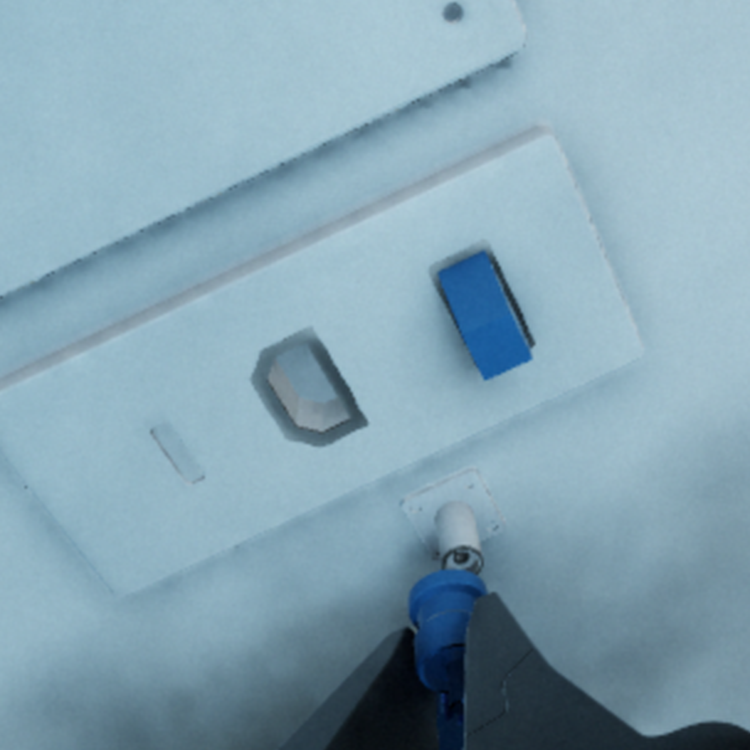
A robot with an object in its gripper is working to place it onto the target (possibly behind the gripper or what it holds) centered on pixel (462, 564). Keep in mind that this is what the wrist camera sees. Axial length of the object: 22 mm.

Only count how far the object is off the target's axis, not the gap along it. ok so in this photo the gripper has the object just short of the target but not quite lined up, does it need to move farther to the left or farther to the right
farther to the right
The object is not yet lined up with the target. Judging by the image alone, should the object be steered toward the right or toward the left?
Toward the right
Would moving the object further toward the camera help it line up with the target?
No
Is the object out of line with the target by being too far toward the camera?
Yes
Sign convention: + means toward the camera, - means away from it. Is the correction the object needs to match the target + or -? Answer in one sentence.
The correction is -.
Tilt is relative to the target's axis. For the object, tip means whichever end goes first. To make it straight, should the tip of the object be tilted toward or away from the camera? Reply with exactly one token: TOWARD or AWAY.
AWAY
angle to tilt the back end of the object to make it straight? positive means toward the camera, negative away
+7.7°
